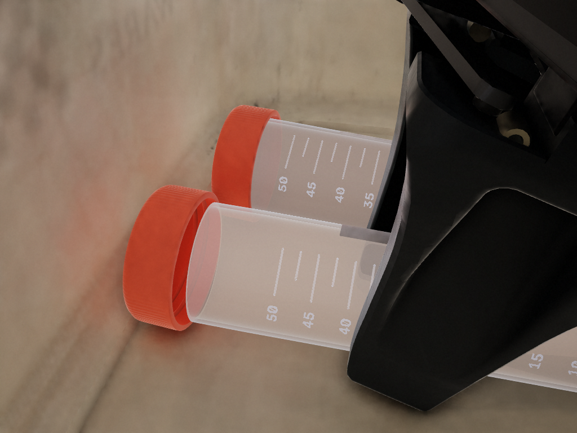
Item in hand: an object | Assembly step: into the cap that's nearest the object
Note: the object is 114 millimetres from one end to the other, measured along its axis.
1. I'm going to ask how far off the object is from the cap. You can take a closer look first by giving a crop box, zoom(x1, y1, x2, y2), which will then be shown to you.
zoom(130, 130, 390, 390)
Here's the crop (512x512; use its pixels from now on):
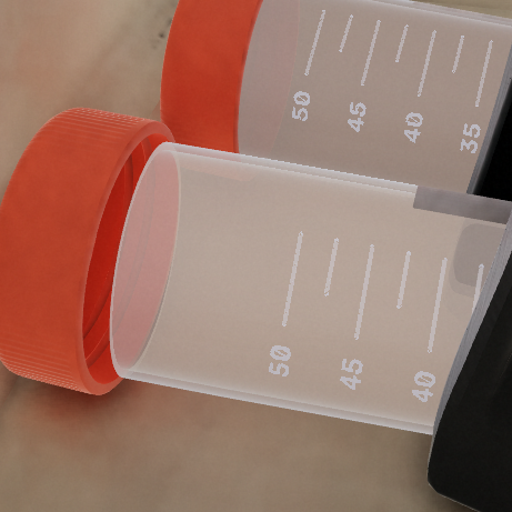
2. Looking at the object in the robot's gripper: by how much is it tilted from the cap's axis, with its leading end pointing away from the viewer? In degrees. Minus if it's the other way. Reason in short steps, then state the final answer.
Leading end at (148, 259)
30 mm back along its center line: (384, 301)
If it were straight, that would be at (381, 310)
The difference has a component of 1.4 px away from the viewer
At about 0.83 px/mm, that's 1.4 / 0.83 = 1.7 mm
Its back end leans asin(1.7 / 30) = 3° that way, so its leading end points toward the viewer
Answer: -3
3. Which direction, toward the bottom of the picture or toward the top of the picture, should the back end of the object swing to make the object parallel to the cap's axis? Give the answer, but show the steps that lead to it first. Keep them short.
Leading end at (148, 259)
30 mm back along its center line: (384, 301)
If it were straight, that would be at (381, 310)
The difference has a component of 8.9 px toward the top of the picture
At about 8.25 px/mm, that's 8.9 / 8.25 = 1.1 mm
Its back end leans asin(1.1 / 30) = 2° that way, so its leading end points toward the bottom of the picture
Answer: Down
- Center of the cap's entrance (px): (134, 258)
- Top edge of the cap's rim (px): (163, 133)
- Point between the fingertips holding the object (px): (505, 394)
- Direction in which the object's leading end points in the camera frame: [-0.98, -0.17, 0.12]
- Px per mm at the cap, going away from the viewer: 2.4
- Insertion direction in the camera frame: [-0.96, -0.19, 0.18]
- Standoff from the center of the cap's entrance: 1.8 mm
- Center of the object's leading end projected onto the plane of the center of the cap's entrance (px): (134, 256)
